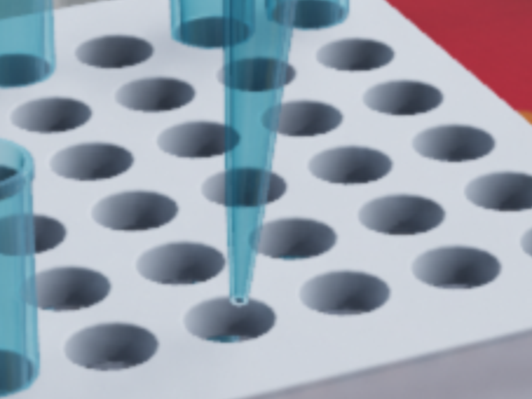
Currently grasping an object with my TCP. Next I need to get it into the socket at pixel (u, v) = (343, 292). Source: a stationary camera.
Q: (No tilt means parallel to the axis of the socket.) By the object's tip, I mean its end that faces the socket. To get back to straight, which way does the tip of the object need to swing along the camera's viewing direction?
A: Toward the camera

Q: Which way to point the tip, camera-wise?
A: Toward the camera.

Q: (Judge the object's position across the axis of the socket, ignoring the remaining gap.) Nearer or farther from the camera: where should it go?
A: farther

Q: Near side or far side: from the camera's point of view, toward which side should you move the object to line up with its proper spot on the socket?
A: Far side

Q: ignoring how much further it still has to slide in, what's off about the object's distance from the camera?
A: it's too close

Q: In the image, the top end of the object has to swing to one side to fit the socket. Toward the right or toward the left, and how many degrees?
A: Toward the left, 4°

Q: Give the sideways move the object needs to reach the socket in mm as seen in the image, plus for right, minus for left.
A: +9 mm

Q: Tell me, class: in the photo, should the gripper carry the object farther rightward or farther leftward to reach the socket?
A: It should carry it farther rightward.

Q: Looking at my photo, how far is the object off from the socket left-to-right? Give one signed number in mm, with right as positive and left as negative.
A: -9 mm
